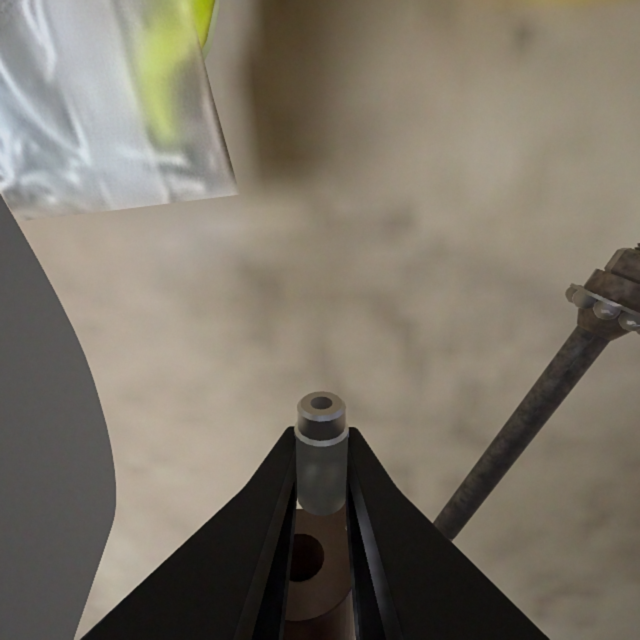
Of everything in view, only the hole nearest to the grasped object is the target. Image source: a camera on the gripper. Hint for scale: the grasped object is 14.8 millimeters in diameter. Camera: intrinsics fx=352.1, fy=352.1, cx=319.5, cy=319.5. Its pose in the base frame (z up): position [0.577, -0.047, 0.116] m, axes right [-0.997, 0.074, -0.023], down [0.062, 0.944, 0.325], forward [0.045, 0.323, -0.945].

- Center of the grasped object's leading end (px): [321, 498]
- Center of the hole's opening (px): [299, 556]
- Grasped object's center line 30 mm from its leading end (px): [321, 415]
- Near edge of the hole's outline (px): [299, 581]
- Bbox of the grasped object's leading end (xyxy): [298, 480, 344, 519]
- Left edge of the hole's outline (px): [273, 557]
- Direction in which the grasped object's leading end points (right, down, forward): [0.00, 0.93, 0.36]
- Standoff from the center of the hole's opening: 29 mm
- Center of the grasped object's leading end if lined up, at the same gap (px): [296, 488]
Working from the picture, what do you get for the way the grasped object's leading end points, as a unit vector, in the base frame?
[0.07, 1.00, -0.04]
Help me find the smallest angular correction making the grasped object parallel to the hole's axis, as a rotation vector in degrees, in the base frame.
[2, 0, 0]
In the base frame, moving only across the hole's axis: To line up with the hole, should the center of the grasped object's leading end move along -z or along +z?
-z
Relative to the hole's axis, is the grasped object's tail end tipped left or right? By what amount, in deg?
0°
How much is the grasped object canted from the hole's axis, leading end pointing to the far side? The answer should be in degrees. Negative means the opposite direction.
2
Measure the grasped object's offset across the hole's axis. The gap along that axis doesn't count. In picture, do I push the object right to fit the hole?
No
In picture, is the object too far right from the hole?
Yes
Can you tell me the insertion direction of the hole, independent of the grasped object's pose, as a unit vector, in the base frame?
[0.06, 1.00, 0.00]
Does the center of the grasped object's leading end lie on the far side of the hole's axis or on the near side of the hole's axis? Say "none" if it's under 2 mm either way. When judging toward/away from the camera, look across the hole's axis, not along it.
Near side
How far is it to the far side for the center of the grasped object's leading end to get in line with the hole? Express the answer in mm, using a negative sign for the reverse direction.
4
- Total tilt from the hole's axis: 2°
